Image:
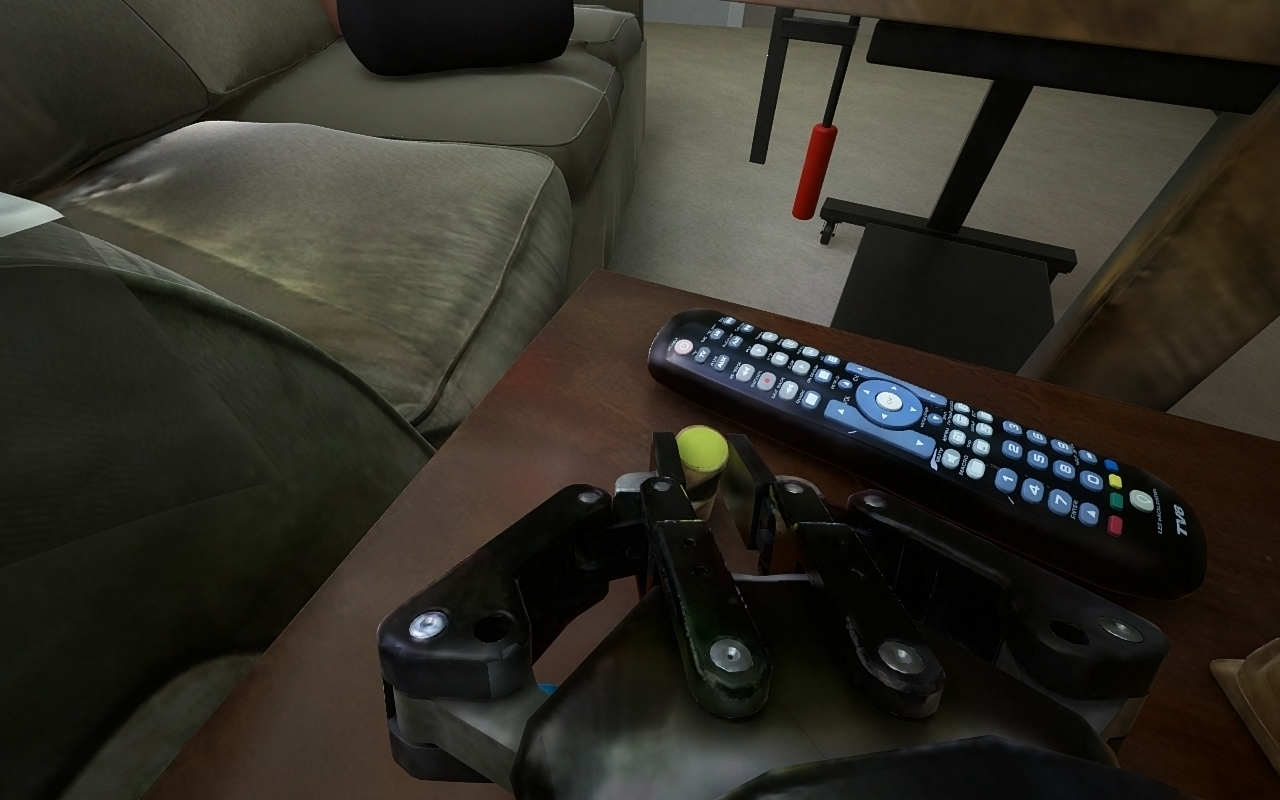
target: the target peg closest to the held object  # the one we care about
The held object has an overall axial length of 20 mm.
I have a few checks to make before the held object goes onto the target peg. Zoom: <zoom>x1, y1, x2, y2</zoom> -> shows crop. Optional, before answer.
<zoom>630, 420, 740, 530</zoom>
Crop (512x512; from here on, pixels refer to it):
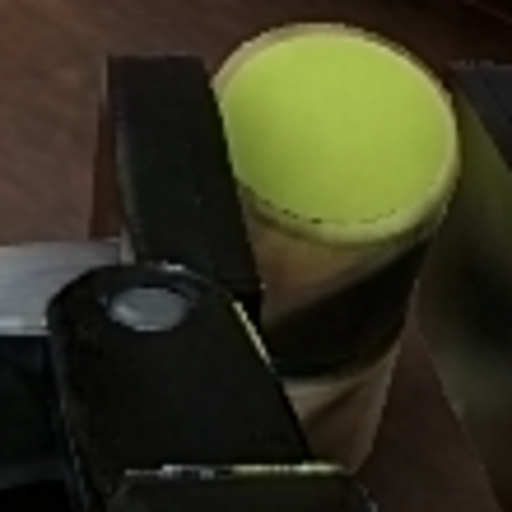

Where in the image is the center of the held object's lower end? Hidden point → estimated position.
(292, 259)

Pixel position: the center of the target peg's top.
(293, 278)

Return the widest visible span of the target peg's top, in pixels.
237 px

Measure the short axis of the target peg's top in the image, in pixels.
192 px

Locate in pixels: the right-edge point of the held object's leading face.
(410, 288)

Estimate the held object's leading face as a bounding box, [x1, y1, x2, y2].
[172, 155, 410, 369]

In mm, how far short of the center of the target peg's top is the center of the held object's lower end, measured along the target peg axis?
1.7 mm

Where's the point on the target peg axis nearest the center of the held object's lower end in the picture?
(295, 264)

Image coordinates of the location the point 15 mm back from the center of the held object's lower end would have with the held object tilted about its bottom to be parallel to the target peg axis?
(316, 138)

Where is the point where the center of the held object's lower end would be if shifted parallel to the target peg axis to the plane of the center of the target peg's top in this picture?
(289, 272)

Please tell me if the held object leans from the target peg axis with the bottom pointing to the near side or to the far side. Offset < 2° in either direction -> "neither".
Far side

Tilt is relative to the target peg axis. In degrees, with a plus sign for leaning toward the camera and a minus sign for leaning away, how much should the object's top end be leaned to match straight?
-5°

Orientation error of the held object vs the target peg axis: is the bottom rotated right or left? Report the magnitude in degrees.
Left, 3°

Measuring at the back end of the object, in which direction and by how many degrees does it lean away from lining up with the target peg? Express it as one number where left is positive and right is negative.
-3°

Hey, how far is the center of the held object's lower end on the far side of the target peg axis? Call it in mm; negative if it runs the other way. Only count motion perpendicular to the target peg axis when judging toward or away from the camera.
+0.4
